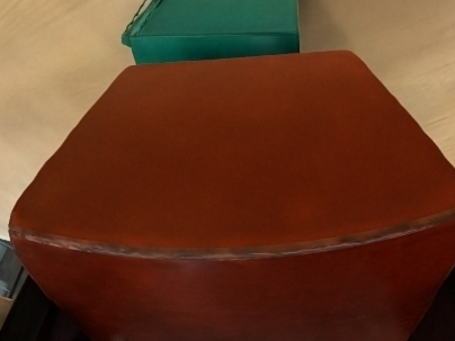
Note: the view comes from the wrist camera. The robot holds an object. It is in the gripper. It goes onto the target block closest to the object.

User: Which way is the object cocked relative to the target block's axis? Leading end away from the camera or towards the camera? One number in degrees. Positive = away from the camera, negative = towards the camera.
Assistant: +16

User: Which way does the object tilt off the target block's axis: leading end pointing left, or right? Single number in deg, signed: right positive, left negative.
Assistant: -4

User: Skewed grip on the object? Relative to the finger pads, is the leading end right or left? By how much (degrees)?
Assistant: 0°
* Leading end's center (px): (246, 150)
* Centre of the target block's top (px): (217, 102)
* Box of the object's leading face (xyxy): [125, 46, 351, 219]
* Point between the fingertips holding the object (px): (246, 208)
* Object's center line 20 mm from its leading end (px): (247, 208)
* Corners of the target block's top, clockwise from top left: (120, 35), (300, 31), (300, 153), (161, 149)
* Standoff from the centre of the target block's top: 15 mm
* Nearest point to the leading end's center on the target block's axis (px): (207, 142)
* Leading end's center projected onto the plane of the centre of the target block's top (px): (251, 109)
